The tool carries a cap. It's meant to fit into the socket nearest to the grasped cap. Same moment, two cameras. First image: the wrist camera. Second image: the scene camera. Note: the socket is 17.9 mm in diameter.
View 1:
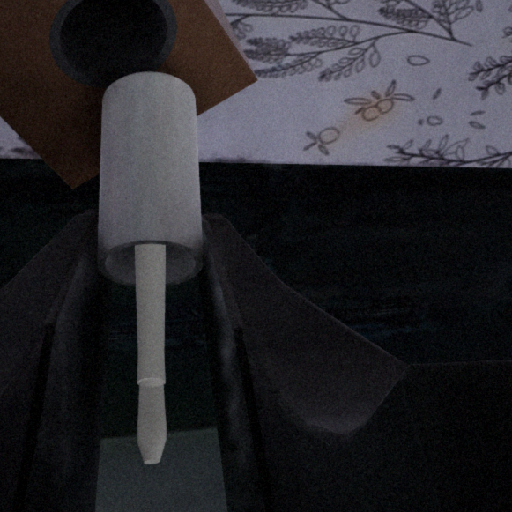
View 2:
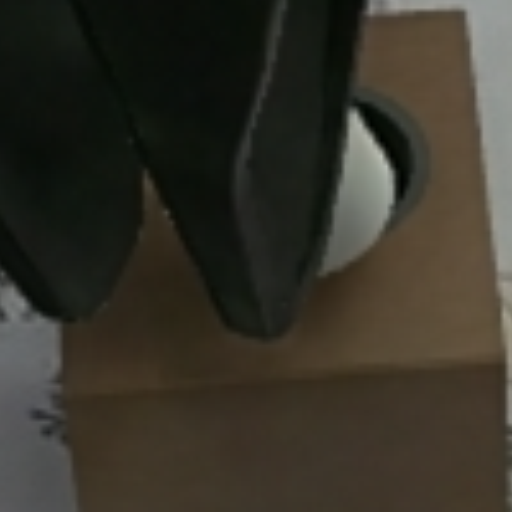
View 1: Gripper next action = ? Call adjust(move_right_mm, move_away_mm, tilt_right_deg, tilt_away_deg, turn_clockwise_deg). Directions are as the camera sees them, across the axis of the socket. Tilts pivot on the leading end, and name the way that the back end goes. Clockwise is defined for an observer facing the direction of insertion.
adjust(-2.4, -9.9, 14, -12, 0)
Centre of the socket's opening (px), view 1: (113, 36)
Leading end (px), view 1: (148, 97)
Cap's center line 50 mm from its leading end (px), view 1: (151, 402)
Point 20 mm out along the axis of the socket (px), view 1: (136, 110)
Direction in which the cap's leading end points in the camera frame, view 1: [-0.01, -0.79, 0.62]
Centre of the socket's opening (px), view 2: (317, 164)
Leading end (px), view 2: (315, 207)
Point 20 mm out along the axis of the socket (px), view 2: (307, 22)
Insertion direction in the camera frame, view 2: [-0.08, 0.63, 0.78]
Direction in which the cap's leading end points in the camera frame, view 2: [0.19, 0.47, 0.86]
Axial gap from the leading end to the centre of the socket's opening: 5.9 mm
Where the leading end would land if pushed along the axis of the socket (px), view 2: (318, 248)
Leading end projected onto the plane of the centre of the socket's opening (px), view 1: (142, 76)
